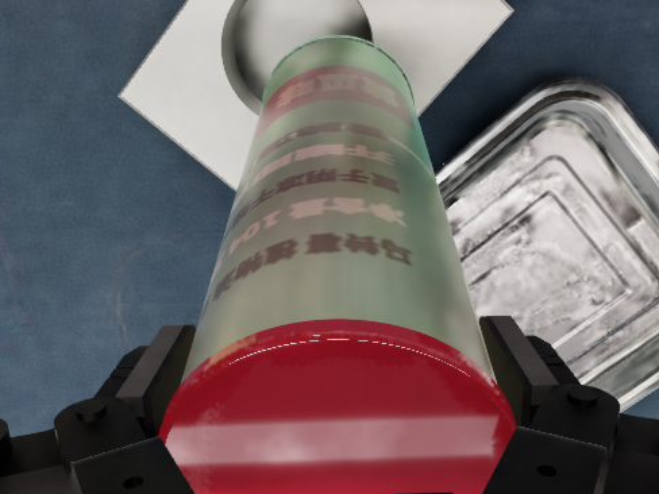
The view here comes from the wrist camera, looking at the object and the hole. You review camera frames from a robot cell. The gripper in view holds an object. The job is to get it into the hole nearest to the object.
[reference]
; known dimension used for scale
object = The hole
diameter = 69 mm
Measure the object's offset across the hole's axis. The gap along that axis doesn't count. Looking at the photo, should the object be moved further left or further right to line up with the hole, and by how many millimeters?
Further left, 18.6 mm
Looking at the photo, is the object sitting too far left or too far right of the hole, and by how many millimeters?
Too far right, 18.6 mm
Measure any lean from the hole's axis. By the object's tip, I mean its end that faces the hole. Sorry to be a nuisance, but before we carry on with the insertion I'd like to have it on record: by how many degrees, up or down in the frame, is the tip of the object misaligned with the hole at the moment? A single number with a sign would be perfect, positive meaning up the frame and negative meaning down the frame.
+11.7°
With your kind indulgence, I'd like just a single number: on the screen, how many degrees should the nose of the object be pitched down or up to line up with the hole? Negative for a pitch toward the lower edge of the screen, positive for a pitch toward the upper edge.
-11.7°
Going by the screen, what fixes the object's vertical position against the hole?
Bring it higher
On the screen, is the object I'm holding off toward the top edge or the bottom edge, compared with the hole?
bottom
